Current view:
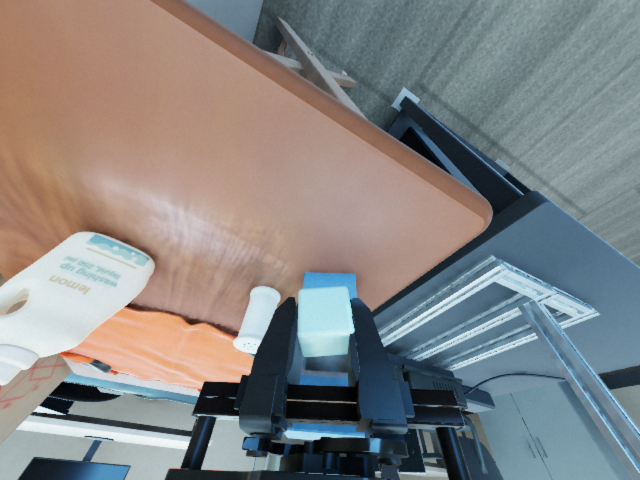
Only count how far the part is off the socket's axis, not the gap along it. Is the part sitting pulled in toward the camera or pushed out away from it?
Pulled in toward the camera, 5 mm.
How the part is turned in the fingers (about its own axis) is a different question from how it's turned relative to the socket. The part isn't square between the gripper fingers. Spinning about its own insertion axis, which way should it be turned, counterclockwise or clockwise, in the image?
clockwise
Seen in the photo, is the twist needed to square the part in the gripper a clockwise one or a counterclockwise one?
It's a clockwise twist.
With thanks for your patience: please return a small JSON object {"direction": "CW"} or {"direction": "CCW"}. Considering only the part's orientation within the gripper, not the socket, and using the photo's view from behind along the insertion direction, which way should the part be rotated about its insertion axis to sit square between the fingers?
{"direction": "CW"}
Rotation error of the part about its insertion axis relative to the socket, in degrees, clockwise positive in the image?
-6.8
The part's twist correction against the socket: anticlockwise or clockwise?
The twist correction is clockwise.
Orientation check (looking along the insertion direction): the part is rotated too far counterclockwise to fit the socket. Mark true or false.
True
